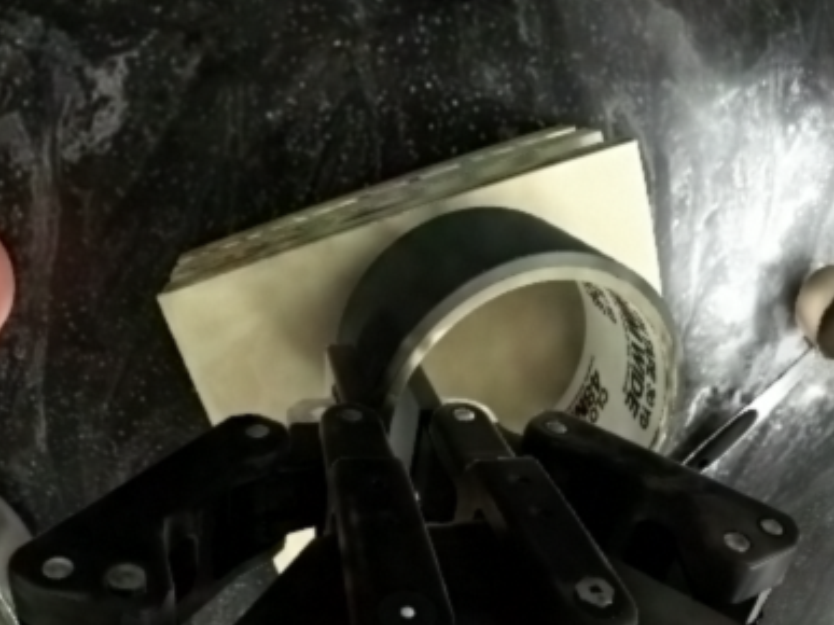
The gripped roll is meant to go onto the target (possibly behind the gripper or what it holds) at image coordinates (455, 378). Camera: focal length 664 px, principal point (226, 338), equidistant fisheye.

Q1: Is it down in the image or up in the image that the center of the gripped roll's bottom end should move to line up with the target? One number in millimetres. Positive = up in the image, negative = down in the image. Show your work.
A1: Leading end at (476, 347), target at (455, 378)
Gap along the axis ≈ 3.4 mm
Pushed straight on, it lands at (473, 343)
Its miss has a component of 35.8 px up in the image
Scale that way ≈ 3.01 px/mm
Offset = 35.8 / 3.01 = 11.9 mm
Final answer: -11.9

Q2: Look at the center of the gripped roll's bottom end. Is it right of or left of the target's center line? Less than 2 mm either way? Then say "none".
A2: Right

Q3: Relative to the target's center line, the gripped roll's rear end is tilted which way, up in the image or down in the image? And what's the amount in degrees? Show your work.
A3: Leading end at (476, 347)
30 mm back along its center line: (510, 391)
If it were straight, that would be at (509, 388)
The difference has a component of 2.8 px down in the image
At about 3.5 px/mm, that's 2.8 / 3.5 = 0.8 mm
Its rear end leans asin(0.8 / 30) = 2° that way, so its leading end points up in the image
Final answer: 2° down
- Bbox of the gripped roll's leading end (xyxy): [335, 206, 601, 466]
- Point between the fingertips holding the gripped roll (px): (366, 378)
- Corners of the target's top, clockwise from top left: (154, 296), (639, 136), (674, 439), (276, 576)
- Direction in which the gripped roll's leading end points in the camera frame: [0.03, -0.38, 0.93]
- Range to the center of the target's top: 21.2 cm
